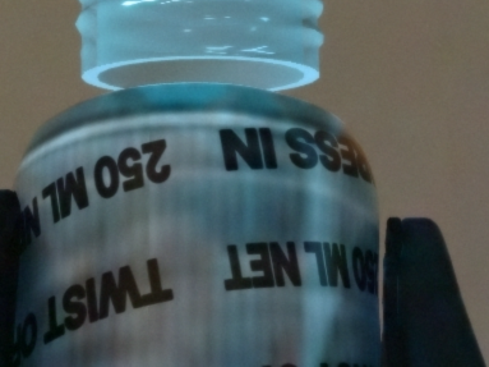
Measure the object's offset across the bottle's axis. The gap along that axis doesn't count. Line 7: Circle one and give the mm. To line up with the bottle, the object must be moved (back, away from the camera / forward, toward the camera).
Back, away from the camera, 7.4 mm
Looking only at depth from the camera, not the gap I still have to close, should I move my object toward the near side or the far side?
Toward the far side.
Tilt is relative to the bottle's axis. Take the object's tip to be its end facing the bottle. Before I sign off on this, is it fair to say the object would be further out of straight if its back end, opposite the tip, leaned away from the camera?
No
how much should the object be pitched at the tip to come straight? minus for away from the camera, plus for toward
+16.1°
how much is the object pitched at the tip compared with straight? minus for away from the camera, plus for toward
-16.1°
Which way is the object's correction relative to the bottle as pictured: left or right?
Right
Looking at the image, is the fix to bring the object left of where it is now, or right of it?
The fix is to bring it right.
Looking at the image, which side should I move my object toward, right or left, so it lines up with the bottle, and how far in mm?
Right, 0.7 mm
